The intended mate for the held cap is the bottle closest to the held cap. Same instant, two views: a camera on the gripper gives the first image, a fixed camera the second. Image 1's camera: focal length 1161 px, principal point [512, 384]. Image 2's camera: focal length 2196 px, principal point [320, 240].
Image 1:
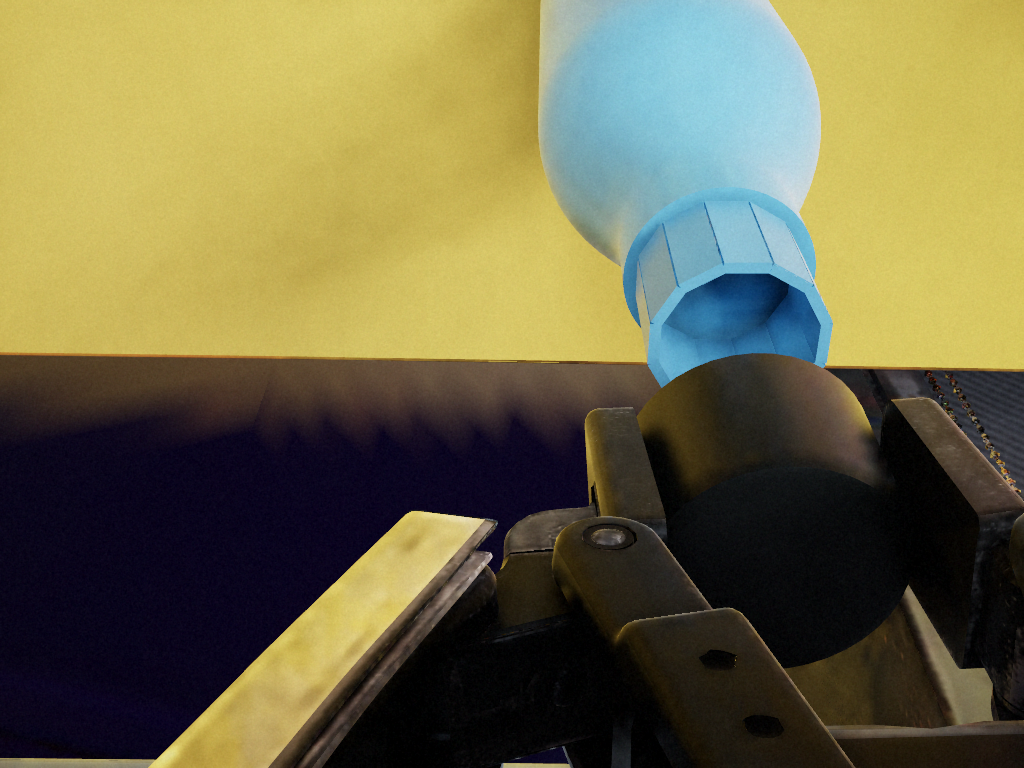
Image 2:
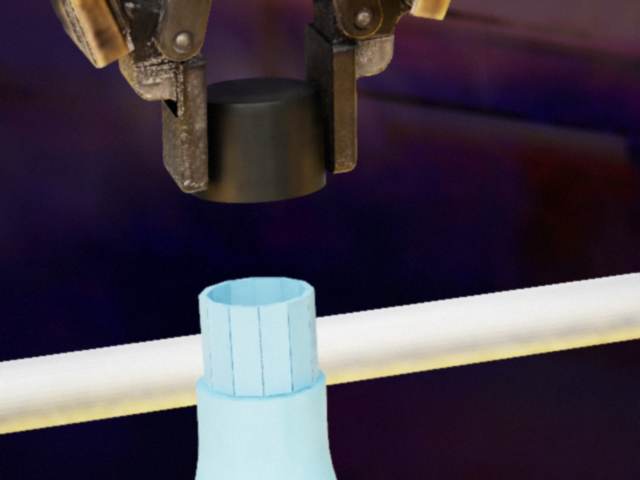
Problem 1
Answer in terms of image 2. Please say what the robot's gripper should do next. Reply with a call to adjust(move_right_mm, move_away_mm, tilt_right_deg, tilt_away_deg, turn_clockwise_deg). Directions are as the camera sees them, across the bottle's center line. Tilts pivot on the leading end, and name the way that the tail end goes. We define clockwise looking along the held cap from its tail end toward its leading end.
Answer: adjust(-2.3, -3.8, 1, 0, 0)
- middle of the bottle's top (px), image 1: [739, 344]
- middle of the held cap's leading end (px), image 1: [745, 457]
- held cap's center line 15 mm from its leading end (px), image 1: [763, 520]
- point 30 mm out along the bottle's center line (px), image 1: [770, 445]
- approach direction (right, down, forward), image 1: [0.01, -0.54, 0.84]
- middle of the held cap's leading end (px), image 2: [258, 186]
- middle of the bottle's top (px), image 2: [256, 291]
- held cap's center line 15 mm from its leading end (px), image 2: [254, 133]
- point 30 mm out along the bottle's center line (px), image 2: [249, 186]
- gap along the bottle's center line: 28.8 mm
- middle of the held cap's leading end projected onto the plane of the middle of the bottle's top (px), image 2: [264, 287]
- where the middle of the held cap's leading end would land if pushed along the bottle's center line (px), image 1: [718, 359]
